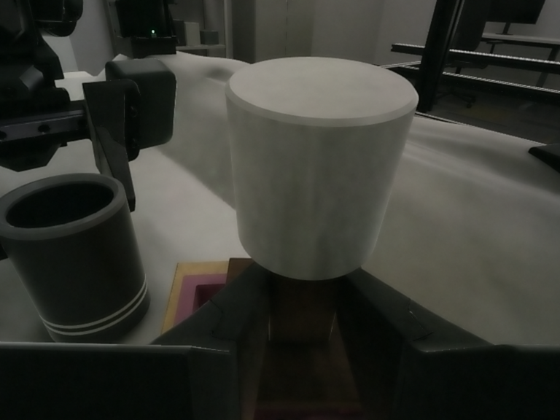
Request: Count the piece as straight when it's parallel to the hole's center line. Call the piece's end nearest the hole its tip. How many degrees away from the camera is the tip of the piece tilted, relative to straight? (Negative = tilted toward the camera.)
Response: 7°
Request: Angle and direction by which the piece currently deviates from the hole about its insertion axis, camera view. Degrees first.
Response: 6° clockwise
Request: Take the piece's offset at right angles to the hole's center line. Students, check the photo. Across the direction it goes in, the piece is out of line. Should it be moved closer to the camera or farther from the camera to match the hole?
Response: Closer
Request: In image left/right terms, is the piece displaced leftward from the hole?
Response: No
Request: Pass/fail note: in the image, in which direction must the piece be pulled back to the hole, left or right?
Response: Left
